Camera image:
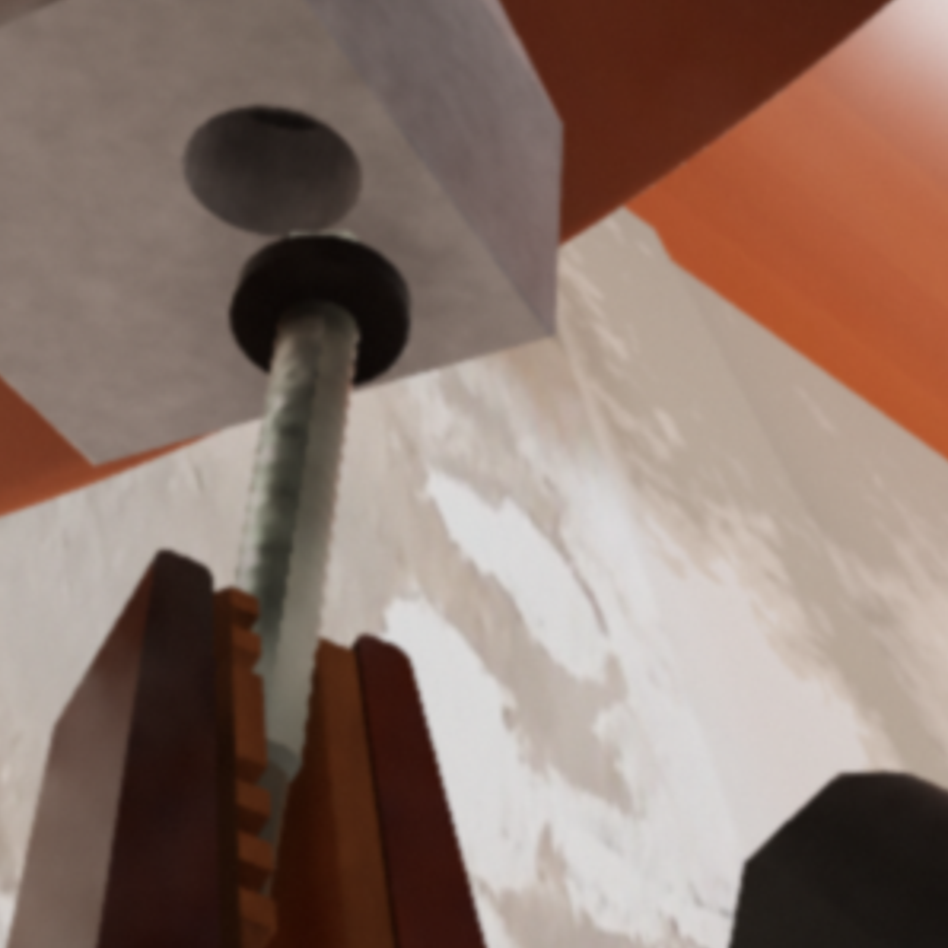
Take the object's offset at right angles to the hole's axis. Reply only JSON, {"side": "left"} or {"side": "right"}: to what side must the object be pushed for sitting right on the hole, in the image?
{"side": "left"}

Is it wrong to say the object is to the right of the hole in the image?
No

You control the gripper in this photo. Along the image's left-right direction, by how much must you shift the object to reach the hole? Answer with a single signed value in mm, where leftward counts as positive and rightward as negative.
+5.8 mm

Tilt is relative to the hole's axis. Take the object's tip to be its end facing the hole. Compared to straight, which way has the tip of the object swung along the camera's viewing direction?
Away from the camera

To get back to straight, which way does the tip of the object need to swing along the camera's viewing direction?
Toward the camera

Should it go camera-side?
No.
